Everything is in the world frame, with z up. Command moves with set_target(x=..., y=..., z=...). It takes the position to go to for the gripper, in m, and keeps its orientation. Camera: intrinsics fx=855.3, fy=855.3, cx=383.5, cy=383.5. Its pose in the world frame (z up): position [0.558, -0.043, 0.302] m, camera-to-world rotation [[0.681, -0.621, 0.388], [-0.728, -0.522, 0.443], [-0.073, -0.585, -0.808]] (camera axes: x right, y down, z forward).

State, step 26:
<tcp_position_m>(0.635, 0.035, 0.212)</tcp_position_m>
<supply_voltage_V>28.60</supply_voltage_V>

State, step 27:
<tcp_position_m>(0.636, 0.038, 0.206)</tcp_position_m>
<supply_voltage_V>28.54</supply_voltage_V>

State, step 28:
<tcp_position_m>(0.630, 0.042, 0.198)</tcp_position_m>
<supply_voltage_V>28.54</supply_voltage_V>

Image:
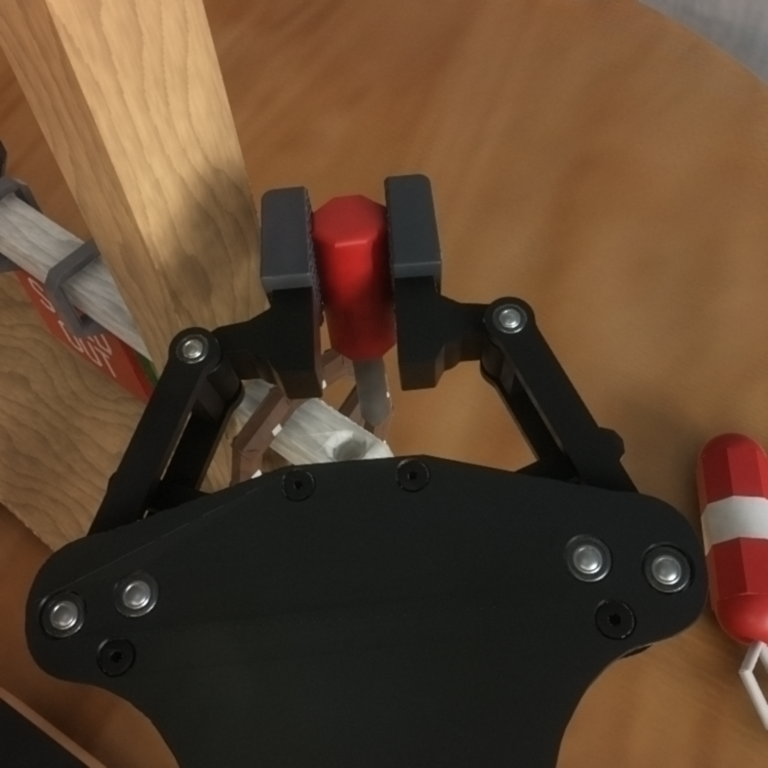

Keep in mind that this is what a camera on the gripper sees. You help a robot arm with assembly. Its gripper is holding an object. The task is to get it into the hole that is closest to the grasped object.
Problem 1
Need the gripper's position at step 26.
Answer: (0.635, 0.035, 0.212)
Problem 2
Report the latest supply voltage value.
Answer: 28.54 V
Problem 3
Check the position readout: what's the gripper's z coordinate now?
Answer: 0.198
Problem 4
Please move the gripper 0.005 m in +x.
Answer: set_target(x=0.635, y=0.042, z=0.198)
